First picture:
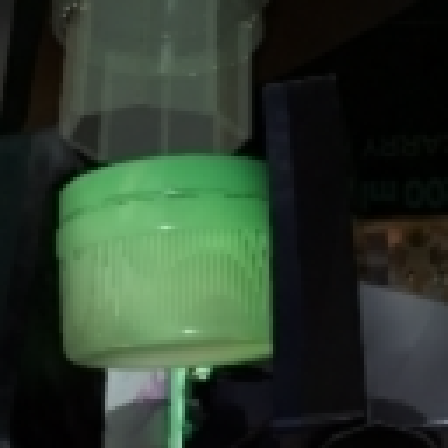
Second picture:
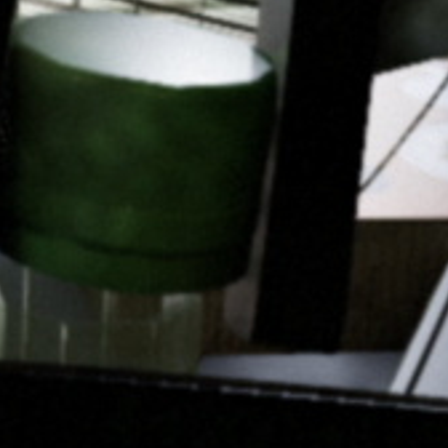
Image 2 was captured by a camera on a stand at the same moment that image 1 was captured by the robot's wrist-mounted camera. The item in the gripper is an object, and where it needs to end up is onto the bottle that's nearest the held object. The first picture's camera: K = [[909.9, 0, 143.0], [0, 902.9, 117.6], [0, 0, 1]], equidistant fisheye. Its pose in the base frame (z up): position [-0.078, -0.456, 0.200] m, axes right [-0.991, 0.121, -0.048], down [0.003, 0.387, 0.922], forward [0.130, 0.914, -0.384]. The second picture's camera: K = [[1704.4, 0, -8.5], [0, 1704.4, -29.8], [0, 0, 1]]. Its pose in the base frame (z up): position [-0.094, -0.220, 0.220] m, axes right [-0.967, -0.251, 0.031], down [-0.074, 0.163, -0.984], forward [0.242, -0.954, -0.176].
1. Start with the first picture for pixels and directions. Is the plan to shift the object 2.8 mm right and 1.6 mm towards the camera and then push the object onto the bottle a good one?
No. That move goes the wrong way. Swing the object's back end 6 degrees left, pivoting on its leading end. Shift the object 2.8 mm left and 1.6 mm towards the camera. Then push it straight on.
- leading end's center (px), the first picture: (176, 192)
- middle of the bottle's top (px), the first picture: (152, 137)
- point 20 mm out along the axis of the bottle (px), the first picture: (143, 321)
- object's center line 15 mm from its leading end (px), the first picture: (185, 331)
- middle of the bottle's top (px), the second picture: (87, 286)
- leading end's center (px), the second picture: (114, 237)
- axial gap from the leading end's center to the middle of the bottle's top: 5.6 mm
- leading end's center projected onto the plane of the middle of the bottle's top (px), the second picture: (111, 296)
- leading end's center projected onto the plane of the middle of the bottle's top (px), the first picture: (178, 144)
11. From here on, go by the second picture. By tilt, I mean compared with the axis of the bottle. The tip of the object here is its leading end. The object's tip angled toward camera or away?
away
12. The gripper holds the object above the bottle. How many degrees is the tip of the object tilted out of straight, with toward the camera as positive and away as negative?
-2°
